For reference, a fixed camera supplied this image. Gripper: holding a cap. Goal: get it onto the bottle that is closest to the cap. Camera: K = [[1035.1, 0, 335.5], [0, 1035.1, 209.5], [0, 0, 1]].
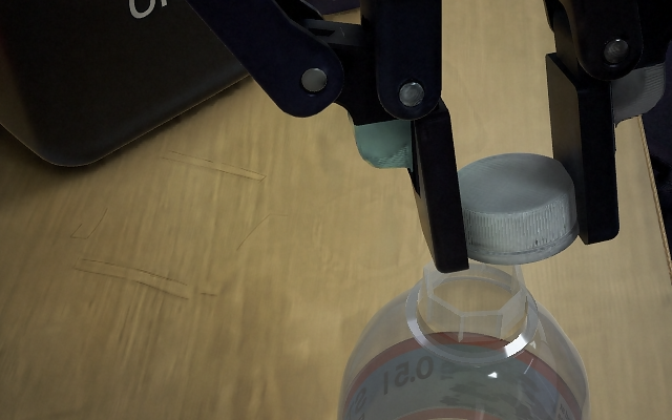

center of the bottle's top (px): (474, 278)
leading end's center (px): (513, 229)
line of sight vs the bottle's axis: 44 deg
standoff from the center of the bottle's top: 9.3 mm
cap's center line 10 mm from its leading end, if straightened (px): (517, 195)
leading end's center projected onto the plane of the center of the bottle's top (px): (510, 258)
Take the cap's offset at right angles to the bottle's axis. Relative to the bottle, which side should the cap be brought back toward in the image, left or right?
Left
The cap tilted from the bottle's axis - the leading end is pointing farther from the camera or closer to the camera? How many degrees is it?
11 deg closer
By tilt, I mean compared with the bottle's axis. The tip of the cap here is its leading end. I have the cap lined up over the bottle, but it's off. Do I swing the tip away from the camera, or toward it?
Away from the camera.
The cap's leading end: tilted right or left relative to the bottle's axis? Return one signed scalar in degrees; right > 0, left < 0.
10
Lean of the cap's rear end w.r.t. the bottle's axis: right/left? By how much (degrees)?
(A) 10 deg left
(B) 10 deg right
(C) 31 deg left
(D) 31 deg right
A
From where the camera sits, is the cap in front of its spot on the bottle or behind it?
behind
